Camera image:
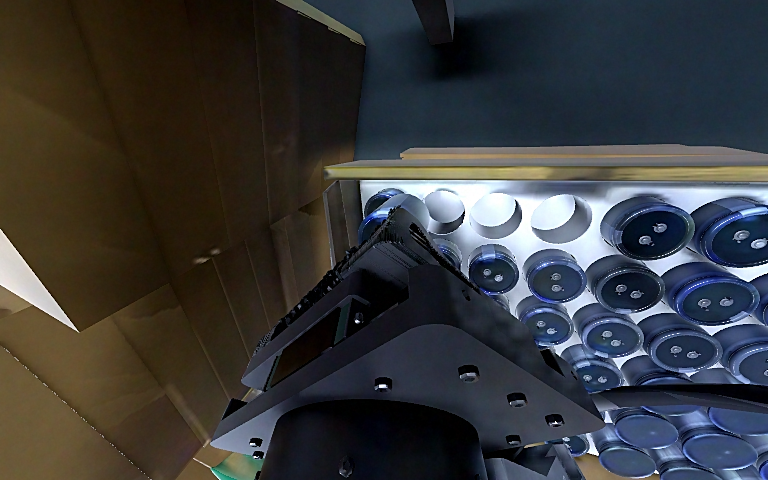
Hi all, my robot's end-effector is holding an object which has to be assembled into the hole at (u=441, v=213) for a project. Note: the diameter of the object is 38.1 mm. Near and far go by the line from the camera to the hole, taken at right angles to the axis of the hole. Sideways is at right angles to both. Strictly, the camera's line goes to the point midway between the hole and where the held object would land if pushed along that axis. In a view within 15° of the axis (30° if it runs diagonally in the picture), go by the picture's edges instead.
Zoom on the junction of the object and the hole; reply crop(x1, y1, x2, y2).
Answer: crop(320, 140, 470, 290)
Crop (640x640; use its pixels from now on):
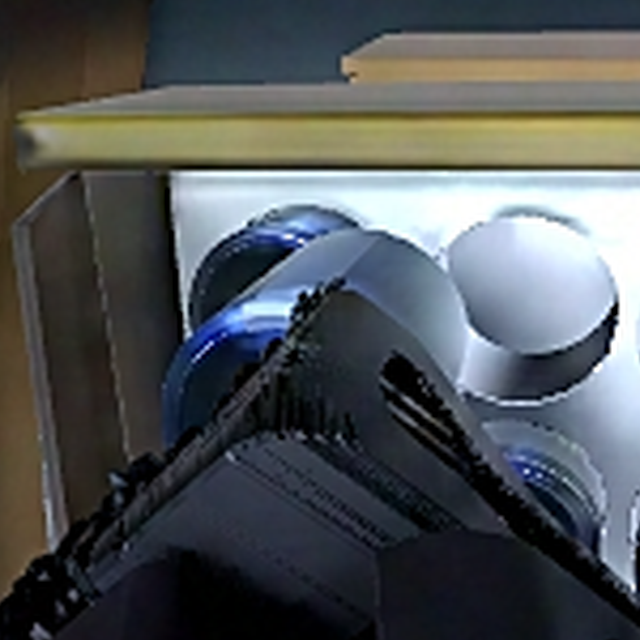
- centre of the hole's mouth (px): [516, 313]
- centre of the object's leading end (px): [363, 331]
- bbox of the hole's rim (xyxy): [422, 217, 619, 403]
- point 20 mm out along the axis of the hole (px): [505, 342]
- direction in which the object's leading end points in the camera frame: [0.30, -0.37, 0.88]
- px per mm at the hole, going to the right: 4.9
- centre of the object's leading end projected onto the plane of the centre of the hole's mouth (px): [400, 286]
